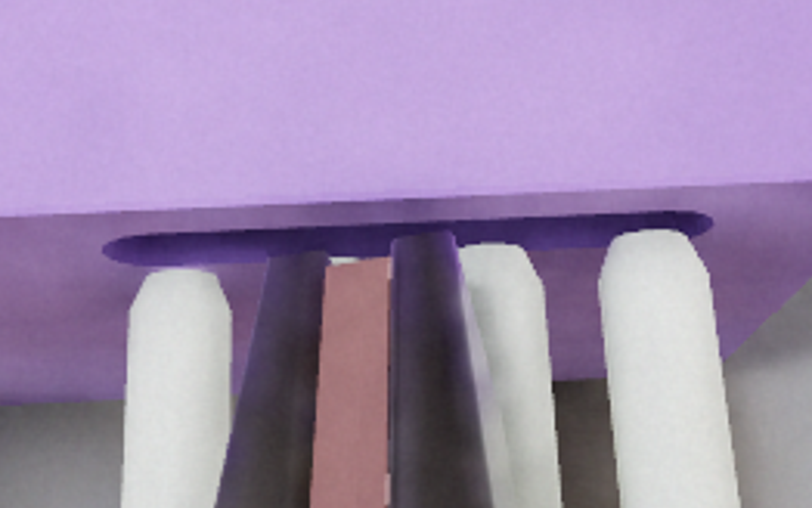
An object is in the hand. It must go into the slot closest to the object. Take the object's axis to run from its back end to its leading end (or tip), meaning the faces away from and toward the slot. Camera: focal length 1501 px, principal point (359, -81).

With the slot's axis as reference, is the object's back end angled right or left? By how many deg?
Left, 1°

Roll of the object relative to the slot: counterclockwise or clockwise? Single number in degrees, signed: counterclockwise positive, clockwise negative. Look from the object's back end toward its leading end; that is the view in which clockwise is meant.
11

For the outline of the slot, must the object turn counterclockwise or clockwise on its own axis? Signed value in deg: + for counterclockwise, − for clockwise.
-11

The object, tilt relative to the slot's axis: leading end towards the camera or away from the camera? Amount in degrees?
0°

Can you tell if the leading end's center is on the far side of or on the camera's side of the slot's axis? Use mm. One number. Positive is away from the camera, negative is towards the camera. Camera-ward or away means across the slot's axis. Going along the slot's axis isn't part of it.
3.7

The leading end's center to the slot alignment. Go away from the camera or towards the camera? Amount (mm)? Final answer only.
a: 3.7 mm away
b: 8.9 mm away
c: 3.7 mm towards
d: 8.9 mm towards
c

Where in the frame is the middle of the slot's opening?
(408, 239)

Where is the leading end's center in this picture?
(408, 259)

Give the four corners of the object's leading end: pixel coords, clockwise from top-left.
(125, 271), (694, 224), (695, 247), (154, 291)

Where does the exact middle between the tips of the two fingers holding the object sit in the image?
(388, 373)

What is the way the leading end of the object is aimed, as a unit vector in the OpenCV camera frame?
[-0.03, -0.89, 0.45]

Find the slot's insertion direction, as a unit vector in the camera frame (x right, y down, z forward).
[-0.04, -0.89, 0.45]

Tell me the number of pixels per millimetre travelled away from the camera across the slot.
3.3

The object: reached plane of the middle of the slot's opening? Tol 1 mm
Yes

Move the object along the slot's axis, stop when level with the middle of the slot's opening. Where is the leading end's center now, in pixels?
(408, 251)

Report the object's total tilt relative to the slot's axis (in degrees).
1°
